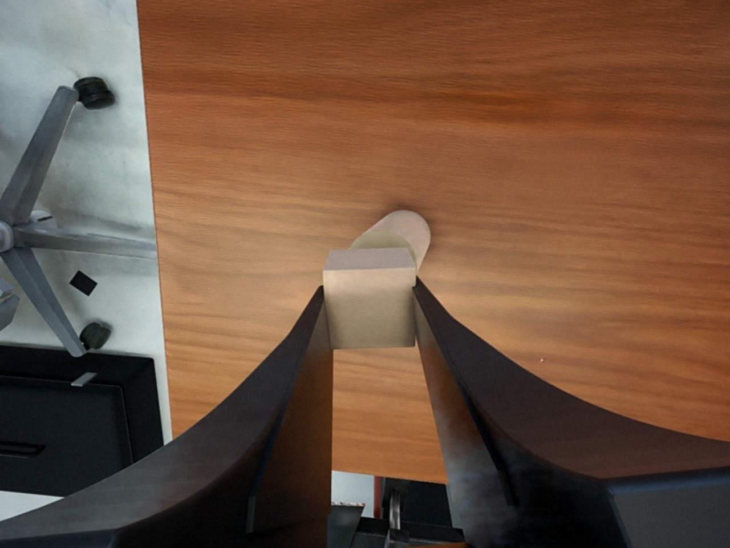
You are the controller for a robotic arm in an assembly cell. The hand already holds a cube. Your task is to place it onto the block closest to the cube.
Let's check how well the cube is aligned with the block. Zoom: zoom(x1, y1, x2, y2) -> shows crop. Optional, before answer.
zoom(300, 180, 450, 330)
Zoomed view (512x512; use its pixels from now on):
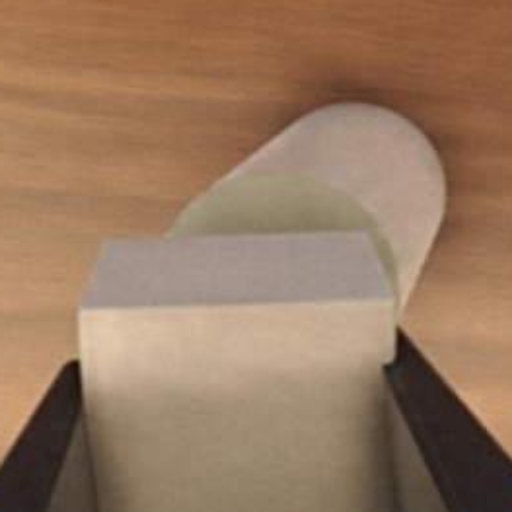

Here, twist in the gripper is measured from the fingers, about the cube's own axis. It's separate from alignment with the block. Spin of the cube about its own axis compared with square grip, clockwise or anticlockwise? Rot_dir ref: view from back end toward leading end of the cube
clockwise

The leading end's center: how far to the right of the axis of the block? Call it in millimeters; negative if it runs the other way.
-4

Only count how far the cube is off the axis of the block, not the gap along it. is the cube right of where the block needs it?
no

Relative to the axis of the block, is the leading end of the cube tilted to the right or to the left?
left

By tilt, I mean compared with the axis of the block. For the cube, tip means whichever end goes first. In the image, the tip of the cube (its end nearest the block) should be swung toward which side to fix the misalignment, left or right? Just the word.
right

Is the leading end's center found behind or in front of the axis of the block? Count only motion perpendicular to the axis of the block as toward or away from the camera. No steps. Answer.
behind

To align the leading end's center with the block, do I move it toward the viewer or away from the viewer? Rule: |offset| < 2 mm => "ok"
toward
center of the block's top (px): [276, 294]
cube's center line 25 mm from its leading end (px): [241, 434]
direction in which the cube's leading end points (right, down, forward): [0.00, -0.30, 0.95]

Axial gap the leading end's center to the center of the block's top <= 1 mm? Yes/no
no
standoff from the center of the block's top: 15 mm
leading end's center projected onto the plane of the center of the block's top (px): [244, 313]
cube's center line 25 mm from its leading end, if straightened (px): [224, 433]
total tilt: 4°
